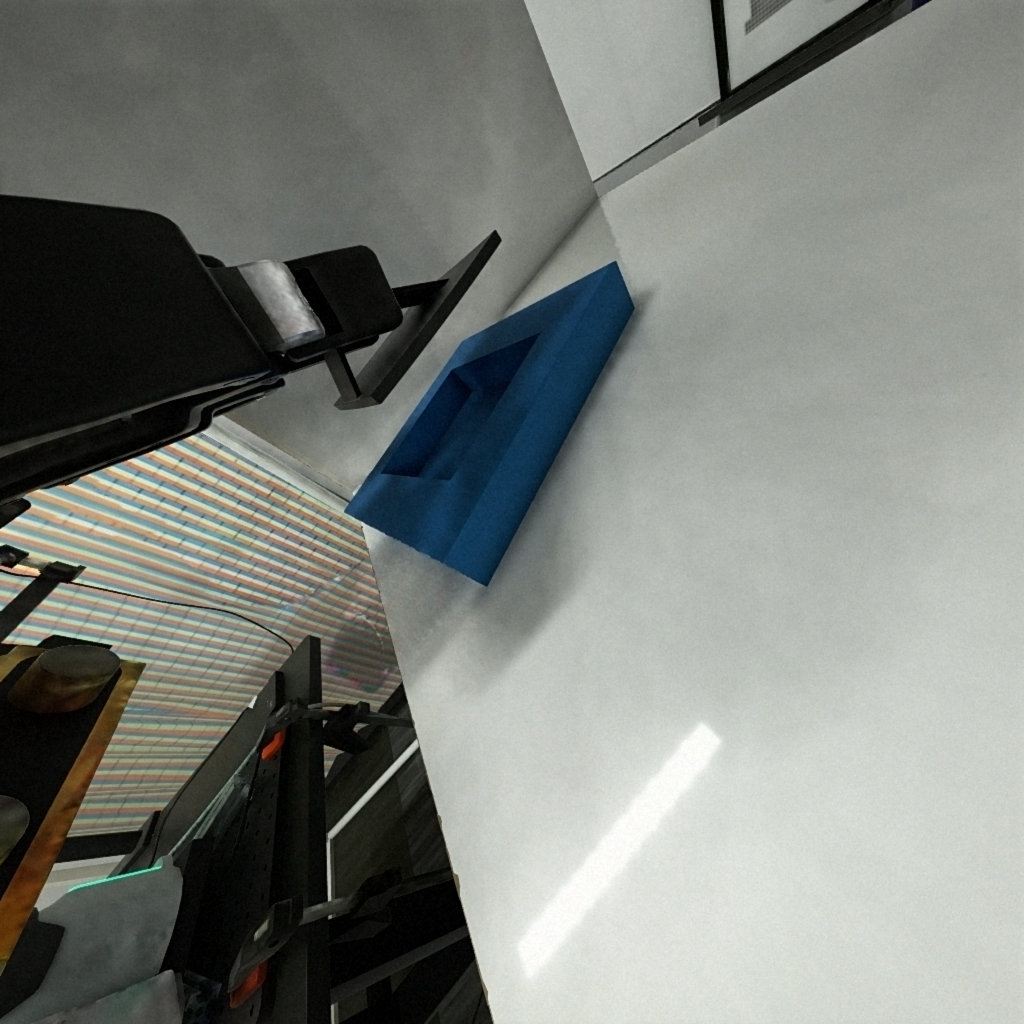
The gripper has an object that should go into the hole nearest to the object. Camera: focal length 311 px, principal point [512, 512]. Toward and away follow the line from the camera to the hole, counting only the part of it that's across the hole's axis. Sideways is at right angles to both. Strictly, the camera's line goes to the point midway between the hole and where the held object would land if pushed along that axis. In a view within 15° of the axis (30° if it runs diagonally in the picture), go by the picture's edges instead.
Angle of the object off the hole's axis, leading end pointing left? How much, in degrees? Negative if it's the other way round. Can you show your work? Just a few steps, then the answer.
Leading end at [410, 341]
10 mm back along its center line: [388, 319]
If it were straight, that would be at [388, 318]
The difference has a component of 0.4 px left
At about 2.75 px/mm, that's 0.4 / 2.75 = 0.1 mm
Its rear end leans asin(0.1 / 10) = 1° that way, so its leading end points right
Final answer: -1

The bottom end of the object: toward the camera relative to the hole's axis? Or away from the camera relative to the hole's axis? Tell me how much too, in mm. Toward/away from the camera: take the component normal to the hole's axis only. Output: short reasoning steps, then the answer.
Leading end at [410, 341], hole at [451, 411]
Gap along the axis ≈ 28.2 mm
Pushed straight in, it lands at [461, 395]
Its miss has a component of 3.3 px away from the camera
Scale that way ≈ 0.75 px/mm
Offset = 3.3 / 0.75 = 4.4 mm
Final answer: Away, 4.4 mm

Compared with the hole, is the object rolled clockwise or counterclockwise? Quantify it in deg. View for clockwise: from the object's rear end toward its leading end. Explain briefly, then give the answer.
Across its leading end, its midline runs from [358, 410] to [457, 278]
Matched to the hole, that would run from [361, 409] to [453, 282]
So it's rolled about 6° clockwise
Final answer: Clockwise, 6°

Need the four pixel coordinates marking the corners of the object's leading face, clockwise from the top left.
[426, 302], [505, 242], [384, 407], [342, 412]

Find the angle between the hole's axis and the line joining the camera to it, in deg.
72°

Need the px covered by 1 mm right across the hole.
2.3

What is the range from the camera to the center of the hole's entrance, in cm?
14.5 cm

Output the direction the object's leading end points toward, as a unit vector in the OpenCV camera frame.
[0.61, 0.49, 0.62]

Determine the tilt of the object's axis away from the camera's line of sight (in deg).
83°
